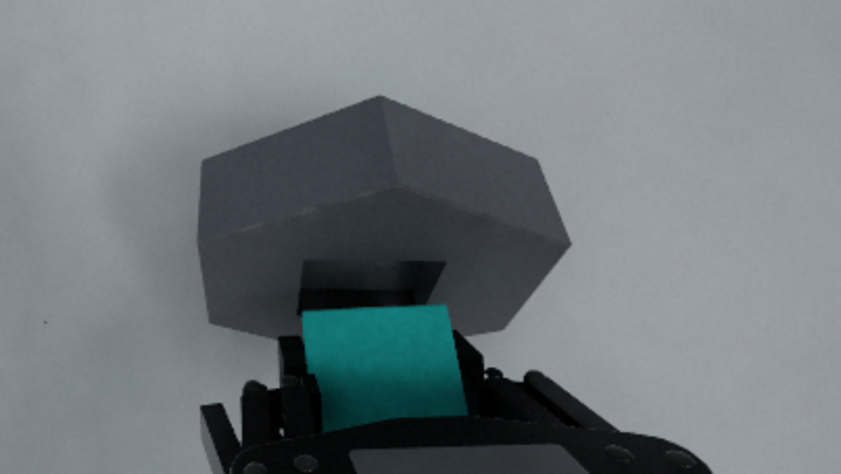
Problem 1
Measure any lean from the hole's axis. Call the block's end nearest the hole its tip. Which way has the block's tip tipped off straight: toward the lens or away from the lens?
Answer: Toward the lens, by 15°.

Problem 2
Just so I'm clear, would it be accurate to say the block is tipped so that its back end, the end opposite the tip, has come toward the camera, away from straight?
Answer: No
